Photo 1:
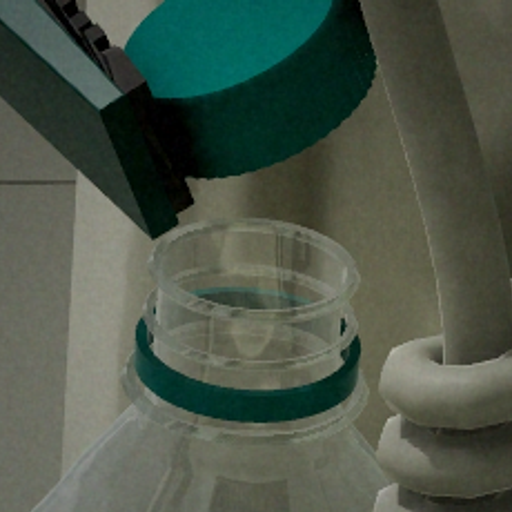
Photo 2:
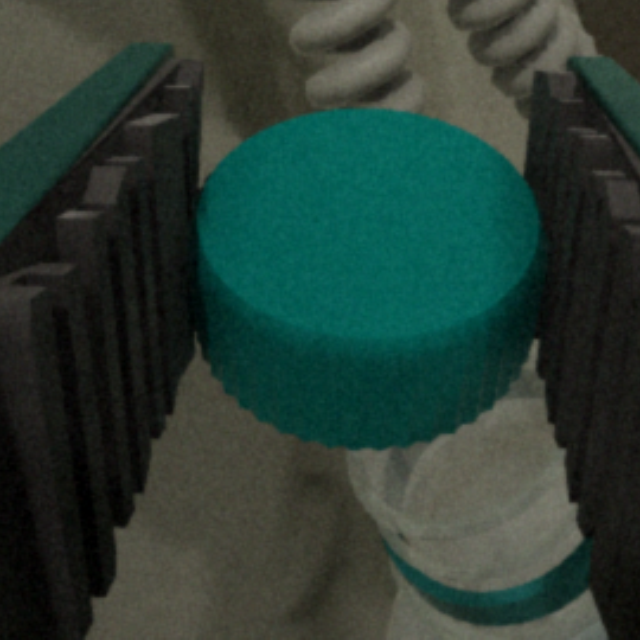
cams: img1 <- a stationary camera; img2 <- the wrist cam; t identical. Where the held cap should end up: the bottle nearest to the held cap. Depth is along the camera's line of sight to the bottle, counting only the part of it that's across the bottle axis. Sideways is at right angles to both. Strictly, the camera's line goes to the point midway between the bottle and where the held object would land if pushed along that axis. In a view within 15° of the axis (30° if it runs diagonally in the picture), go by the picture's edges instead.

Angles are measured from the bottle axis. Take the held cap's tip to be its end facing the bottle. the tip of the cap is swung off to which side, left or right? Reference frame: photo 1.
right

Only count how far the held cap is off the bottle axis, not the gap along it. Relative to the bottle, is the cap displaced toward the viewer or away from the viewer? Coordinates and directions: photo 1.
Away from the viewer

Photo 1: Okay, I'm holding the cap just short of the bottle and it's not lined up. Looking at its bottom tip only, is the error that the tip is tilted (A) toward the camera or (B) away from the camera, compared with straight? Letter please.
B

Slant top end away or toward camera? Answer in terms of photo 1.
away

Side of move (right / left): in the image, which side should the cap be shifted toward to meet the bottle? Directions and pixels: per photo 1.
Right

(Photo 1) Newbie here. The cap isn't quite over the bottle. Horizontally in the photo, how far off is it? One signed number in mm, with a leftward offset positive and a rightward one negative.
+0.8 mm

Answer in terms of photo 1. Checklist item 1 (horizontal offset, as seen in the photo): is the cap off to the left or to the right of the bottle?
Left
